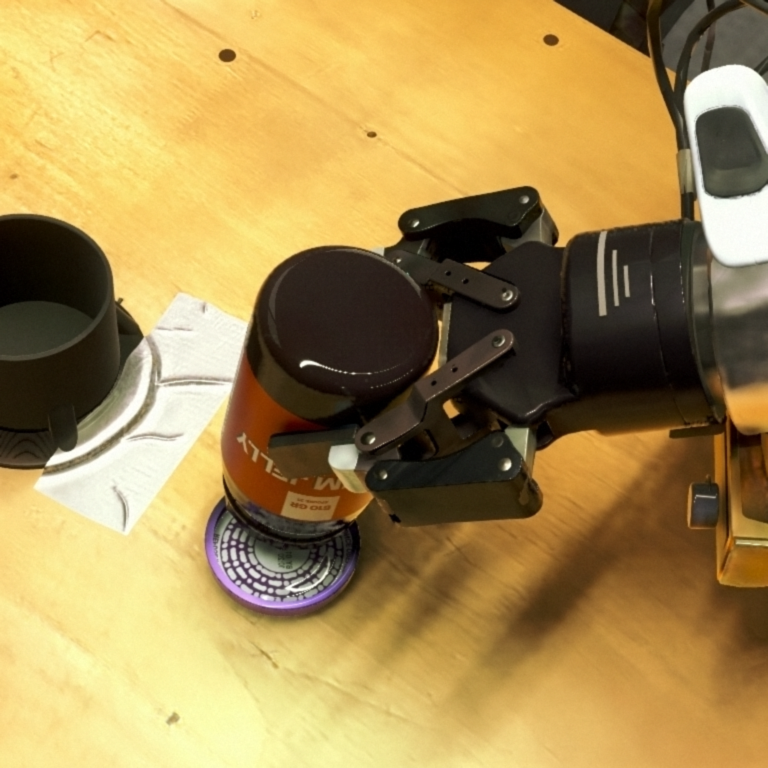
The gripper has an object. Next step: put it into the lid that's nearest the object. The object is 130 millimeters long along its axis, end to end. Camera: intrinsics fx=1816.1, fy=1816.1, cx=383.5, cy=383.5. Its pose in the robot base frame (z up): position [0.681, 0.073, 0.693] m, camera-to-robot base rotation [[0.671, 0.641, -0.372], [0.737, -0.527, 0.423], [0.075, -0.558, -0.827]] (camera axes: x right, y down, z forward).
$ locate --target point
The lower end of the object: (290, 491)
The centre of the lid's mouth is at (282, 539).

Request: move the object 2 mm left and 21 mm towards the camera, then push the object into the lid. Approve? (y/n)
No. Swing the object's tail end 8° left, pivoting on its bottom. Then make that move, and slide it straight in.
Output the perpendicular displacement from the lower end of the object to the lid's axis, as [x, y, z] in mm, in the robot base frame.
[13.4, -15.8, 0.0]
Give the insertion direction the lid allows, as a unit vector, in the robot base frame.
[0.00, 0.00, -1.00]
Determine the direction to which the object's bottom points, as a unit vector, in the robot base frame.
[-0.08, -0.12, -0.99]
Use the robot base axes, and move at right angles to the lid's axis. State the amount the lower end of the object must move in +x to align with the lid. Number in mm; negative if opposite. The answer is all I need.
13
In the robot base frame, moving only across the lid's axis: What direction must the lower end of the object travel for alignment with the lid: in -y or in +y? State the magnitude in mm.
16 mm -y
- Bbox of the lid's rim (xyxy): [213, 480, 351, 601]
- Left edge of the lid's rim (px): (212, 535)
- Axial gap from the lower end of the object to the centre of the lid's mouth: 6 mm
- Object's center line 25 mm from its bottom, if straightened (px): (292, 461)
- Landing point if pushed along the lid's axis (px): (290, 498)
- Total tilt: 8°
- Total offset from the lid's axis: 21 mm
